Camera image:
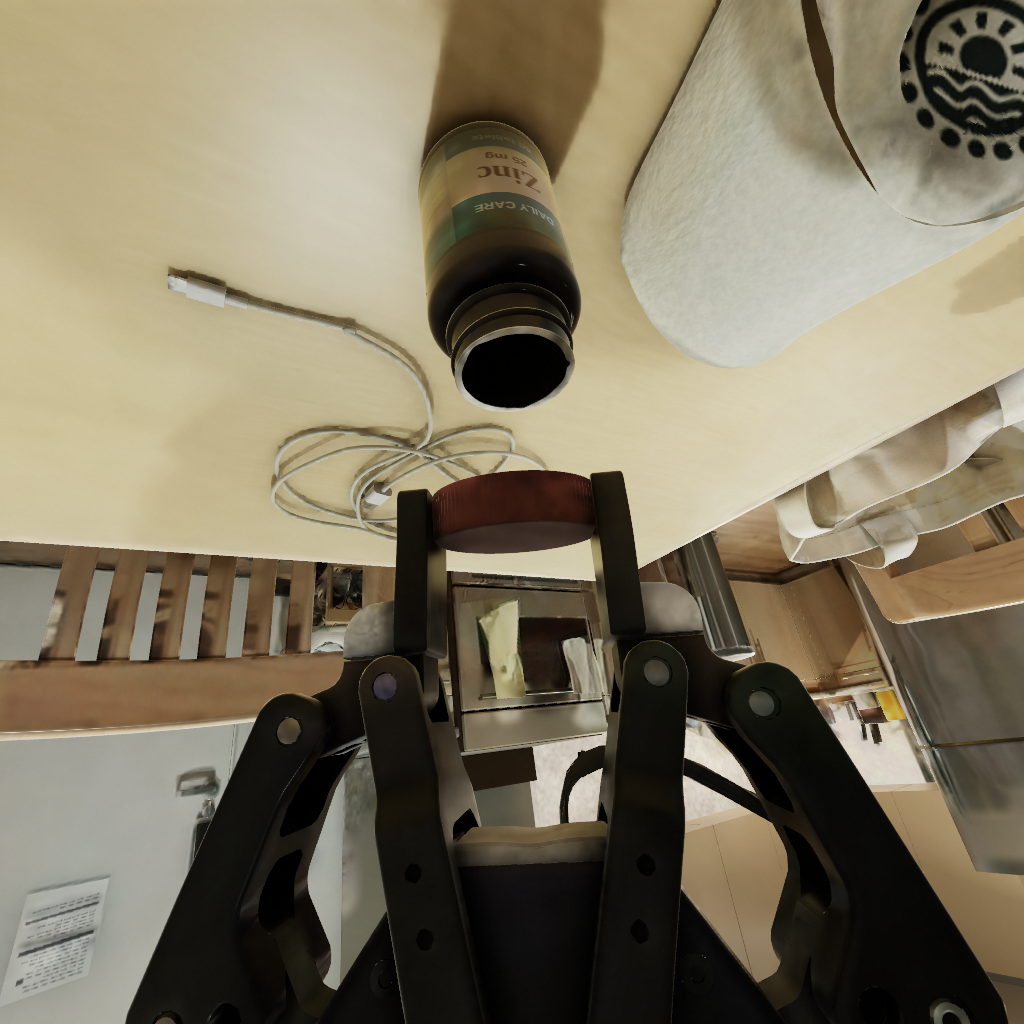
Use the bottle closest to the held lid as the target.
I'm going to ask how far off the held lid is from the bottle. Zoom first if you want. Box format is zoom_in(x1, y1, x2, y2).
zoom_in(240, 180, 640, 580)
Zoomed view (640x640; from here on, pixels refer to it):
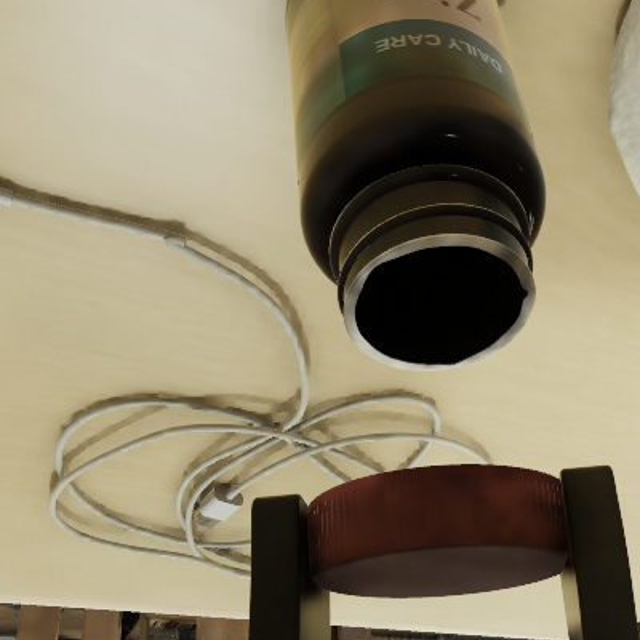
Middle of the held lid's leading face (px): (439, 507)
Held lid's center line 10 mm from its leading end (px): (443, 569)

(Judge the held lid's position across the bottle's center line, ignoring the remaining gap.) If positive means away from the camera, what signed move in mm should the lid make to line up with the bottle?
+2.1 mm

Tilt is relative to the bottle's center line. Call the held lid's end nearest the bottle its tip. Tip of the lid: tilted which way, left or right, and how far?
4° to the right

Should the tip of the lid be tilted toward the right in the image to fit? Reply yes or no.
no
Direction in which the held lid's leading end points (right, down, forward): [-0.07, -0.97, 0.24]
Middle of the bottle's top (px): (440, 311)

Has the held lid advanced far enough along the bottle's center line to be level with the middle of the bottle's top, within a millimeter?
No

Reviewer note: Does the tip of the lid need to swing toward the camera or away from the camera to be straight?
The tip needs to swing 12° away from the camera.

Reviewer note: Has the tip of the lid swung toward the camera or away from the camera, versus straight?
The tip has swung 12° toward the camera.
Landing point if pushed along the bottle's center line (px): (409, 309)
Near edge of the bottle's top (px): (430, 237)
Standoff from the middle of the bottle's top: 40.3 mm
